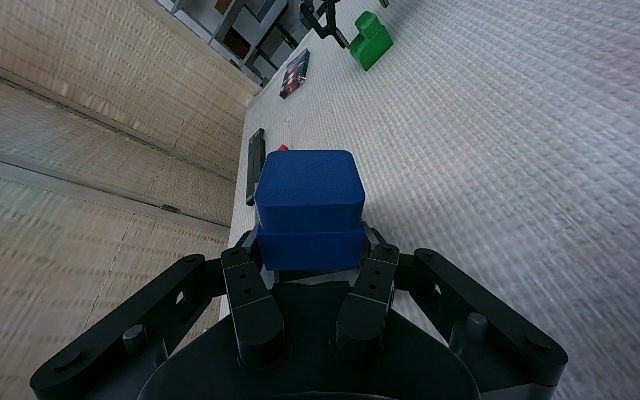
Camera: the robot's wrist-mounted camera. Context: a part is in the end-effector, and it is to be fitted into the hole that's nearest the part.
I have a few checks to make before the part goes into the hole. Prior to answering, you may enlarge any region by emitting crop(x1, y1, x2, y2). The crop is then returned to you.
crop(210, 140, 400, 330)
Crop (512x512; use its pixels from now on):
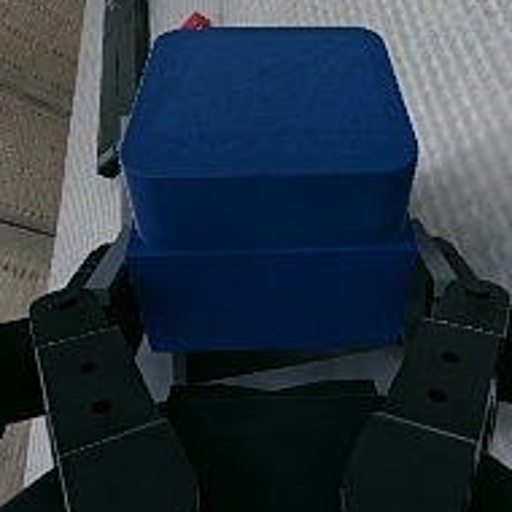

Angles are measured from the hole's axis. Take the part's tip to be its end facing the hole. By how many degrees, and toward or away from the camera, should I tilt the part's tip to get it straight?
9 degrees, away from the camera.

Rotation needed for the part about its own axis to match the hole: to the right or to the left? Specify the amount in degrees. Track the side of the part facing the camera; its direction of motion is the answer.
Right, 9°

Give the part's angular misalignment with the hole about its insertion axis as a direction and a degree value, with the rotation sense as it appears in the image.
clockwise 9 deg

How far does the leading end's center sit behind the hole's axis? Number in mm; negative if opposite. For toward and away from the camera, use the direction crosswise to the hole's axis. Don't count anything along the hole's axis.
-0.9

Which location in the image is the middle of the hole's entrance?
(272, 264)

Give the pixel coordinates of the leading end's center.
(274, 254)

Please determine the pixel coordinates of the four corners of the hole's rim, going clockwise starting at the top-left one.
(163, 197), (347, 171), (403, 345), (174, 388)

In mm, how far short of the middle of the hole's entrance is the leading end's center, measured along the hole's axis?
7.8 mm

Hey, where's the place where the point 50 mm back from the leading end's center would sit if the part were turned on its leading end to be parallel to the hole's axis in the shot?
(271, 140)

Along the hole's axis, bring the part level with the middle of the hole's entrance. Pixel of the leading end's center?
(274, 267)
